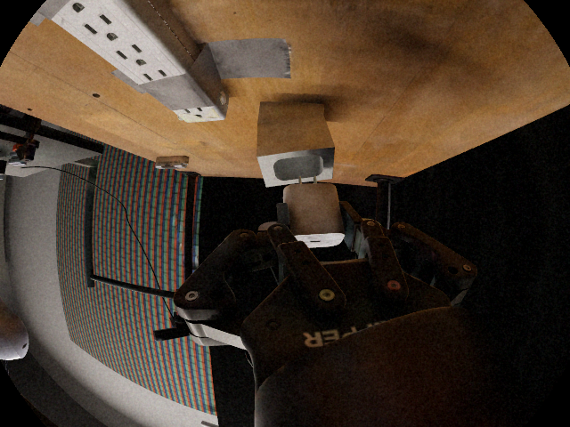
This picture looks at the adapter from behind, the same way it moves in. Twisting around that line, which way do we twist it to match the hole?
Counterclockwise.
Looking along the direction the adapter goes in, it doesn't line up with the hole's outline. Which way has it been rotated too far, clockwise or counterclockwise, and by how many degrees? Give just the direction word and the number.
clockwise 8
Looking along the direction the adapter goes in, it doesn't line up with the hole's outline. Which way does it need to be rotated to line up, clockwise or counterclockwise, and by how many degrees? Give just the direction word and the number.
counterclockwise 8
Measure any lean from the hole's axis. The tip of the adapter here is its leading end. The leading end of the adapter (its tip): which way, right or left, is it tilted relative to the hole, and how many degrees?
Right, 2°
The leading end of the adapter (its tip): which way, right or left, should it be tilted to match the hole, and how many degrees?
Left, 2°
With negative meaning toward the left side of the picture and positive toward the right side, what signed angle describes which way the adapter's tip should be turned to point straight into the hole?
-2°
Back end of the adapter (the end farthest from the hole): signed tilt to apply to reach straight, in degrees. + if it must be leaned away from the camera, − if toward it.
-3°
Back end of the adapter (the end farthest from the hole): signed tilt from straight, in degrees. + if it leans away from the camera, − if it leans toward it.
3°
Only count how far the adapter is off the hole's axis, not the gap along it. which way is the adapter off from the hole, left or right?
right
